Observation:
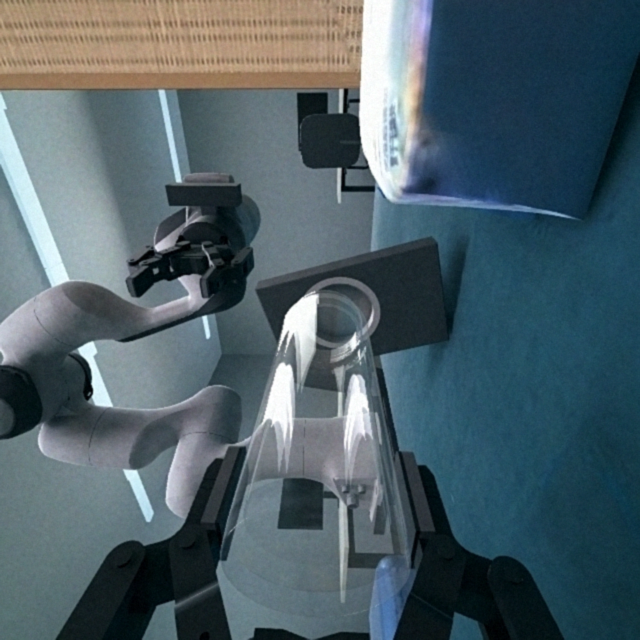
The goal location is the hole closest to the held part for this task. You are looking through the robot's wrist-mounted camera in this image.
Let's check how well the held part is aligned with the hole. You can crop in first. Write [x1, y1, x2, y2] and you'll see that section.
[190, 190, 570, 570]
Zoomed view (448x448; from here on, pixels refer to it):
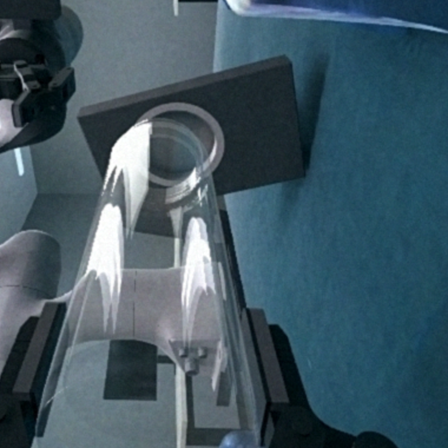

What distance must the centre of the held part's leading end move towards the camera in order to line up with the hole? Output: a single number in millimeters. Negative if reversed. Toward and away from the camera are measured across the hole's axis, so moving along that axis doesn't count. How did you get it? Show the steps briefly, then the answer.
Leading end at x=159, y=155, hole at x=176, y=147
Gap along the axis ≈ 21.4 mm
Pushed straight in, it lands at x=160, y=141
Its miss has a component of 5.7 px nearer to the camera
Scale that way ≈ 1.17 px/mm
Offset = 5.7 / 1.17 = 4.9 mm
Answer: -4.9

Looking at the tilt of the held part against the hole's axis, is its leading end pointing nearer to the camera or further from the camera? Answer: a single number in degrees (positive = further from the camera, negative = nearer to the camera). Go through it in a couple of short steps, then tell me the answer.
If it were straight, the held part would be seen about 30° from end-on
It's seen about 27° from end-on
Its back end leans 30 - 27 = 3° nearer to the camera, so its leading end points further from the camera
Answer: 3

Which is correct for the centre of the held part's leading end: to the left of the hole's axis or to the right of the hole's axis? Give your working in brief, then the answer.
Leading end at x=159, y=155, hole at x=176, y=147
Gap along the axis ≈ 21.4 mm
Pushed straight in, it lands at x=160, y=141
Its miss has a component of 16.0 px to the left
Scale that way ≈ 1.33 px/mm
Offset = 16.0 / 1.33 = 12.0 mm
Answer: Left

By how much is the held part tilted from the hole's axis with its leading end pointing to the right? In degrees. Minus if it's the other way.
1
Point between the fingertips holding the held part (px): x=153, y=321
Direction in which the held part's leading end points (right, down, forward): [0.03, -0.44, 0.90]
